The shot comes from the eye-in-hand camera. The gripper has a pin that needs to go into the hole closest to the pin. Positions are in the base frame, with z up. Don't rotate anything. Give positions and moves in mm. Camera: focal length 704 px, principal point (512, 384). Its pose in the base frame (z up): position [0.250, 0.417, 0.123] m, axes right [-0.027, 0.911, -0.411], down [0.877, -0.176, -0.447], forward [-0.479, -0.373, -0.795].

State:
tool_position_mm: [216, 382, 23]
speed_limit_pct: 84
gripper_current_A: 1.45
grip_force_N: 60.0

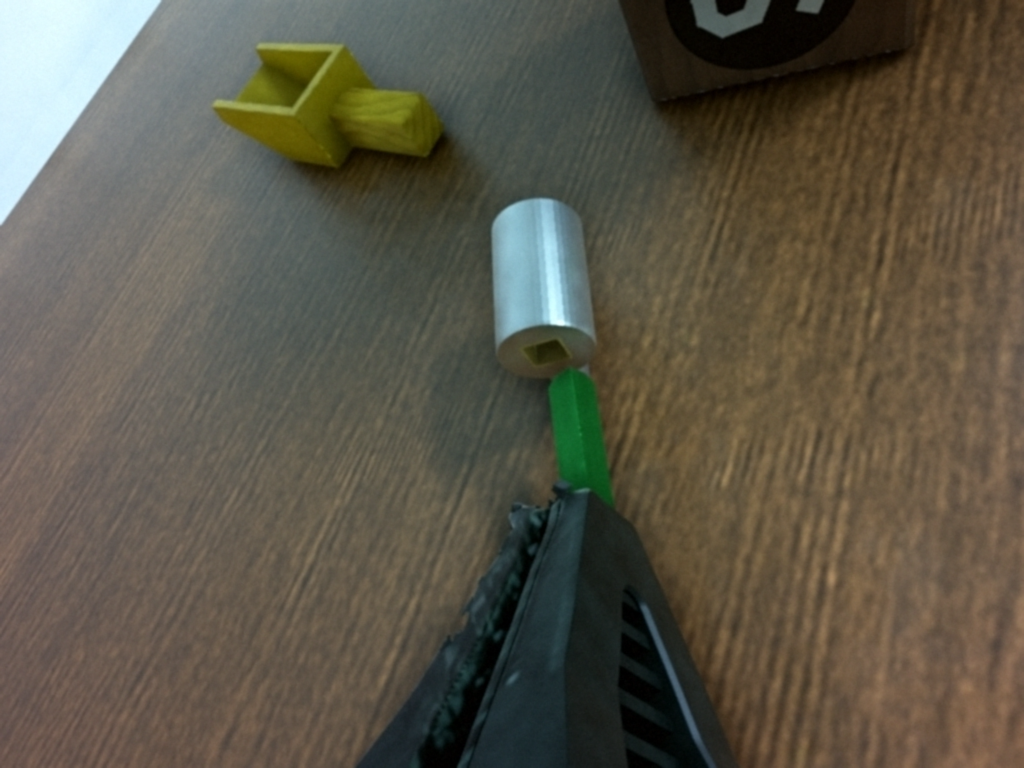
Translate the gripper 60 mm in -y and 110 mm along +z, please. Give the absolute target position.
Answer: [216, 322, 133]

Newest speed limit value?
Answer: 84%

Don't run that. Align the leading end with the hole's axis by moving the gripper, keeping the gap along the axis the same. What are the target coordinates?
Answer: [216, 378, 24]
